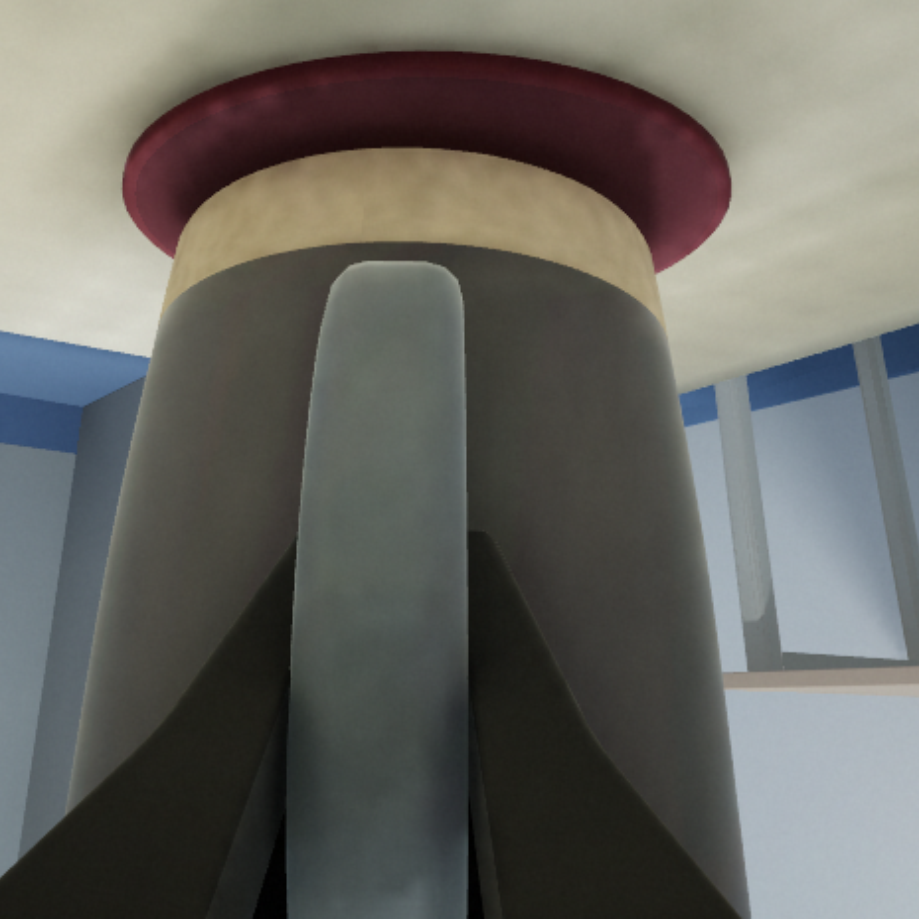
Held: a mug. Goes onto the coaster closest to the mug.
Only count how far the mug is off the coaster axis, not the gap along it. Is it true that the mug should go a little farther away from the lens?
No
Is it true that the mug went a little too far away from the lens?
Yes
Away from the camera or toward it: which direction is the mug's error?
Away from the camera.
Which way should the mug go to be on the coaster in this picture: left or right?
right
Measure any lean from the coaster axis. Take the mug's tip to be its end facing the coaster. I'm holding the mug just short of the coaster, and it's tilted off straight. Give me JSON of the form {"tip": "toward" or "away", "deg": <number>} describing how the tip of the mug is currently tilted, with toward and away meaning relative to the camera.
{"tip": "away", "deg": 5}
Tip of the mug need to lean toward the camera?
Yes
